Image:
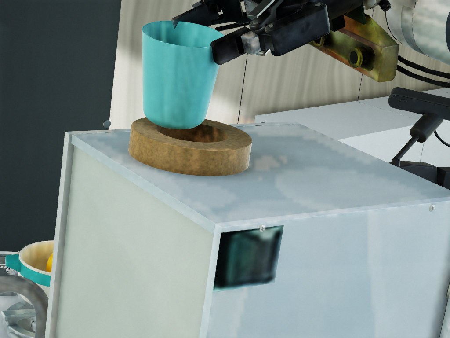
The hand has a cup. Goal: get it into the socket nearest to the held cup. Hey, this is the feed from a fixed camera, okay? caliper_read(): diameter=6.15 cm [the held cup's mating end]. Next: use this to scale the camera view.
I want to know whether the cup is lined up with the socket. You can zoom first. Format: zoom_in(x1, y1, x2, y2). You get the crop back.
zoom_in(80, 30, 250, 200)
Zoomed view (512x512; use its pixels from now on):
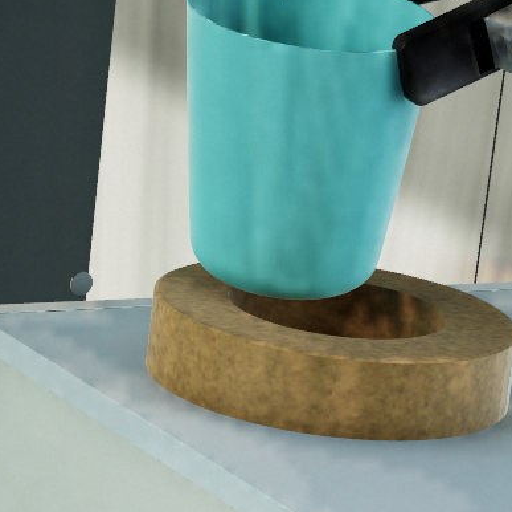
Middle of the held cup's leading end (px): [281, 273]
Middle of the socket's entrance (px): [337, 306]
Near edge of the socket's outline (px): [334, 335]
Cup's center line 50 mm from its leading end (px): [300, 120]
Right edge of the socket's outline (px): [446, 320]
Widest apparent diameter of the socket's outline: 221 px
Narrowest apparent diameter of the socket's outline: 57 px
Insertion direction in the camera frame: [-0.13, 0.95, 0.29]
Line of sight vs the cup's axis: 68°
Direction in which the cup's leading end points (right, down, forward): [-0.13, 0.90, 0.40]
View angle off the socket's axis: 75°
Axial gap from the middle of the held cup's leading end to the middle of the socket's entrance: 4.0 mm
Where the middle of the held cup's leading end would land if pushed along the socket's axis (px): [279, 286]
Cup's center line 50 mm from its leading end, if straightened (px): [301, 114]

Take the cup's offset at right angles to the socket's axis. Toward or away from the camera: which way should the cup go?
Toward the camera

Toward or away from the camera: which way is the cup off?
Away from the camera

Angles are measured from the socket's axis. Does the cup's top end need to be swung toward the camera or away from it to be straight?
The top end needs to be swung away from the camera.
